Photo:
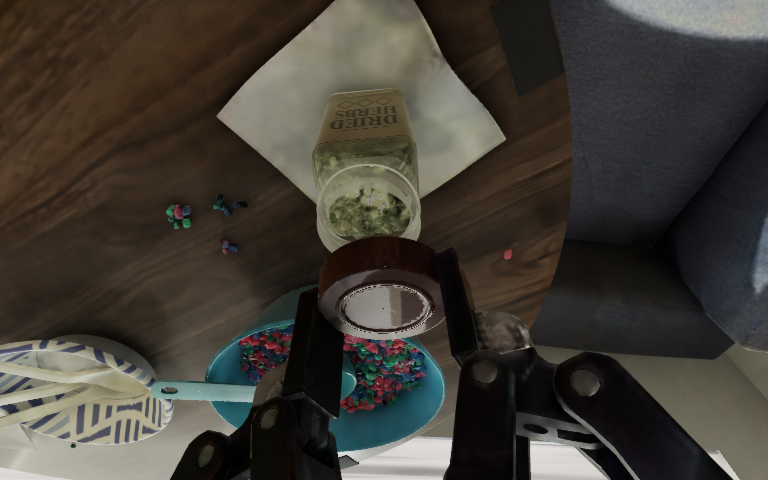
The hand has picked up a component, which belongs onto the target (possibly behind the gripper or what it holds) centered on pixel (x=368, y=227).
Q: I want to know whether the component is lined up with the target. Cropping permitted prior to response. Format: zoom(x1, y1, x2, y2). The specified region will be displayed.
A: zoom(250, 150, 470, 370)
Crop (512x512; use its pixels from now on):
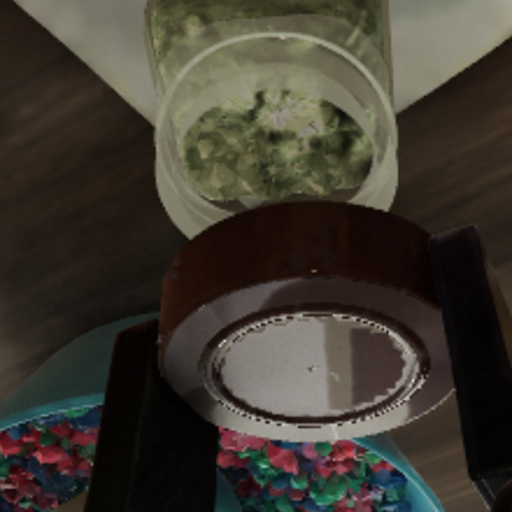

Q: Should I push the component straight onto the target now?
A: Not yet. Swing the component's tail end 11° nearer to the camera, pivoting on its leading end. Move the component 5.0 mm to the left and 12.4 mm nearer to the camera. Then guide it straight on.

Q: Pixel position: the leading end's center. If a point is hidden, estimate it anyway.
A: x=312, y=299

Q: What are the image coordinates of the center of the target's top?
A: x=276, y=179

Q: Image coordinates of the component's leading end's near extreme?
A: x=312, y=198

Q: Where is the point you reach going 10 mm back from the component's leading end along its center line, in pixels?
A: x=313, y=356

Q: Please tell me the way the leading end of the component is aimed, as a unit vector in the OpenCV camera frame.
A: [-0.03, -0.74, 0.68]

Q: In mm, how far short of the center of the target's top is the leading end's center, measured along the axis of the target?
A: 14.2 mm

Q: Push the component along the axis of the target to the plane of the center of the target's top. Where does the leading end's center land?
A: x=309, y=240
